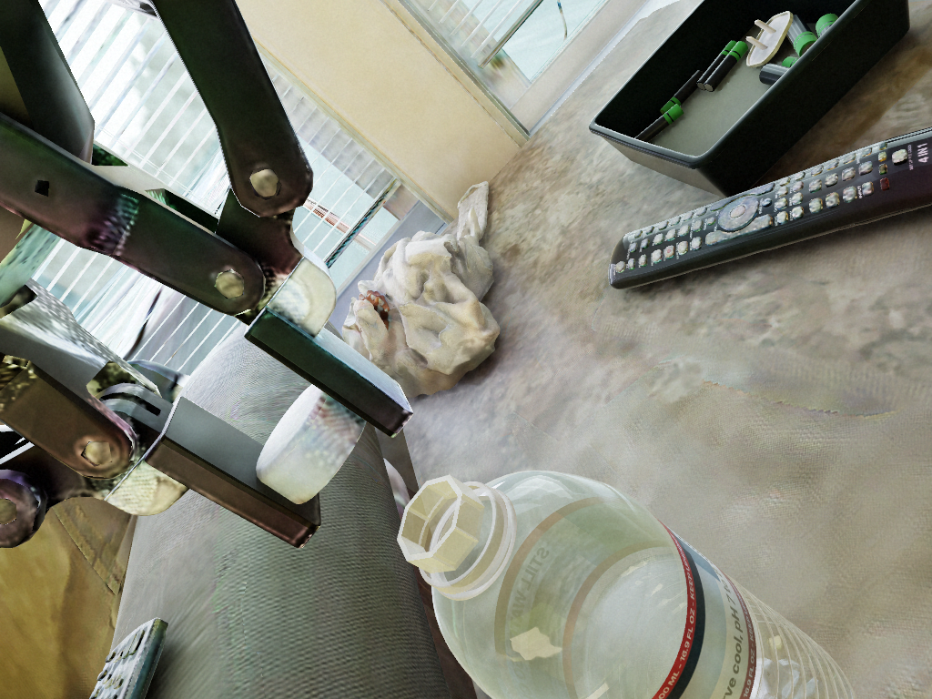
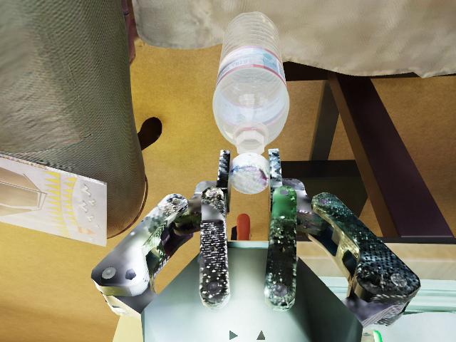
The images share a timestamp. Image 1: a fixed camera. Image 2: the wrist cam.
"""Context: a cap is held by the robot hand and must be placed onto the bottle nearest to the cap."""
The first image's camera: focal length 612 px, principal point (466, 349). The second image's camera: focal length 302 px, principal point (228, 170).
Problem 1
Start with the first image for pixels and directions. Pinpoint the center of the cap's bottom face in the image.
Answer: (331, 449)

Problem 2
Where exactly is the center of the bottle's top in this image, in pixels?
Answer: (428, 516)

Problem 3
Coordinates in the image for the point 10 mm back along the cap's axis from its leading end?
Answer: (294, 425)

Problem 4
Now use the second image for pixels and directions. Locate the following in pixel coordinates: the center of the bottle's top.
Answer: (250, 148)

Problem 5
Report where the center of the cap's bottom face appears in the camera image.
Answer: (250, 169)

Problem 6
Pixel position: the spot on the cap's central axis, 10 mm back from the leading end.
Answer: (249, 178)

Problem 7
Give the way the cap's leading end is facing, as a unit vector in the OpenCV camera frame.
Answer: [0.07, -0.60, 0.79]

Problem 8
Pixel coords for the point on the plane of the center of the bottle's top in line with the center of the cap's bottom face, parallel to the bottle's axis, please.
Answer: (250, 141)

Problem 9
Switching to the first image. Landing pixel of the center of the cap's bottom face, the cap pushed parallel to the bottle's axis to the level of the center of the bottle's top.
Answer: (421, 502)

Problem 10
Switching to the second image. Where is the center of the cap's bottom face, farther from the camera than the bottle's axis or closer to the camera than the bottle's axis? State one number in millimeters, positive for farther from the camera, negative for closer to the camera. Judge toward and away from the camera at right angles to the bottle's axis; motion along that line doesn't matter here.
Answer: -6

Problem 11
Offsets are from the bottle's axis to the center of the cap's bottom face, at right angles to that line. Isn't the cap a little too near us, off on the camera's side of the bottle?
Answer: Yes

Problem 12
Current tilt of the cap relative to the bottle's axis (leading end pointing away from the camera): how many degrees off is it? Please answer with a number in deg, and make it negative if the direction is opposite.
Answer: 10

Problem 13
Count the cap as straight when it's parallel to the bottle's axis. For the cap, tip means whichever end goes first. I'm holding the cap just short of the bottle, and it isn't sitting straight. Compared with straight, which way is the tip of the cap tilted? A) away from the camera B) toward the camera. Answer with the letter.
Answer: A

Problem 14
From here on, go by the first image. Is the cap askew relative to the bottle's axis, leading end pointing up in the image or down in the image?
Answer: Down

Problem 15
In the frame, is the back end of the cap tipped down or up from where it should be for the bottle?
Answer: up
